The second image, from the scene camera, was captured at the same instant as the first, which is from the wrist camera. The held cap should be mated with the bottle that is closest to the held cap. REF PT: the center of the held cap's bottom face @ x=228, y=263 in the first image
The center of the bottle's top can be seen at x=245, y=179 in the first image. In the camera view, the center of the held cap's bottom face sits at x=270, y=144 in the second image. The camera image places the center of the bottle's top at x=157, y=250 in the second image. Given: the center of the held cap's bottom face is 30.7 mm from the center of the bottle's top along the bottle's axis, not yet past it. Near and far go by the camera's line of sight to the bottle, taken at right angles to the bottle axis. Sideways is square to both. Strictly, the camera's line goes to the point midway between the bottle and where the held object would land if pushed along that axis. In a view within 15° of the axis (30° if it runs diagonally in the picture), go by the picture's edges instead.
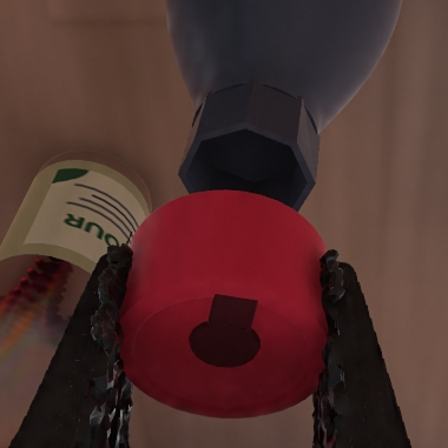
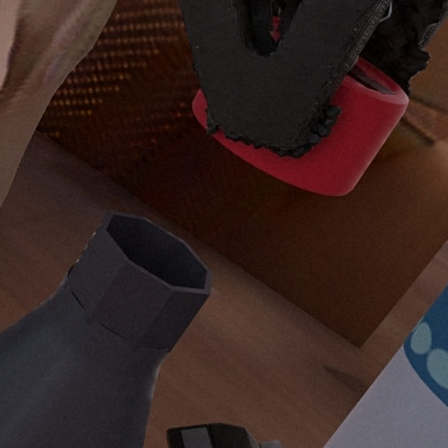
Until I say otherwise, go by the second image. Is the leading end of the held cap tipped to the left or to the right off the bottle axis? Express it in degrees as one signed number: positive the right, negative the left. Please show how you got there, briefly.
Leading end at x=270, y=144
10 mm back along its center line: x=298, y=97
If it were straight, that would be at x=301, y=98
The difference has a component of 2.5 px to the left
At about 5.81 px/mm, that's 2.5 / 5.81 = 0.4 mm
Its tail end leans asin(0.4 / 10) = 2° that way, so its leading end points to the right
Answer: 2
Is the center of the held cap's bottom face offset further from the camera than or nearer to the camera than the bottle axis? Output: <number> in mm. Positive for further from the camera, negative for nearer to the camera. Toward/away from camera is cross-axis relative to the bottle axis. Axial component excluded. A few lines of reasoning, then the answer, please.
The second image: leading end at x=270, y=144, bottle at x=157, y=250
The first image: leading end at x=228, y=263, bottle at x=245, y=179
Let g be the gap along the axis, d the offset away from the second image's camera, and s the offset to the right in the second image
s ≈ 6.7 mm
In the second image it looks 27.3 mm out along the axis: 0.93 g + 0.38 d - 0.01 s = 27.3
In the first image it looks -0.2 mm across the axis (right is positive): -0.91 d - 0.41 s = -0.2
Solving: g = 30.6 mm, d = -2.8 mm
Answer: -2.8
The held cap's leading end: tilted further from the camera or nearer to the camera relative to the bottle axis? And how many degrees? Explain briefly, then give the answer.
If it were straight, the held cap would be seen about 78° from end-on
It's seen about 73° from end-on
Its tail end leans 78 - 73 = 5° nearer to the camera, so its leading end points further from the camera
Answer: Further, 5°
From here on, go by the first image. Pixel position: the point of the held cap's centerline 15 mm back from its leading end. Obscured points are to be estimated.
x=222, y=336
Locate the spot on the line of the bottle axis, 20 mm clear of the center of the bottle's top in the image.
x=231, y=249
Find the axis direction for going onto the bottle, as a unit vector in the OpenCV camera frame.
[0.18, -0.64, 0.75]
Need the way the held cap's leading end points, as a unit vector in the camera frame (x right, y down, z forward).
[0.10, -0.66, 0.75]
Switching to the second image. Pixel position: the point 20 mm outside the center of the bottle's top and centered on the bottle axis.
x=210, y=168
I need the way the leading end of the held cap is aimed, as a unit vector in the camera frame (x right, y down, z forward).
[-0.39, 0.83, 0.41]
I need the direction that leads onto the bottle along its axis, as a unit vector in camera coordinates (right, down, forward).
[-0.45, 0.82, 0.35]
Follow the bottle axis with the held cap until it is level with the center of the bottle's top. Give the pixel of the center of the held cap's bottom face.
x=183, y=274
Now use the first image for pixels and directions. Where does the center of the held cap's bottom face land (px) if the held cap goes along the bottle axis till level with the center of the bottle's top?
x=250, y=149
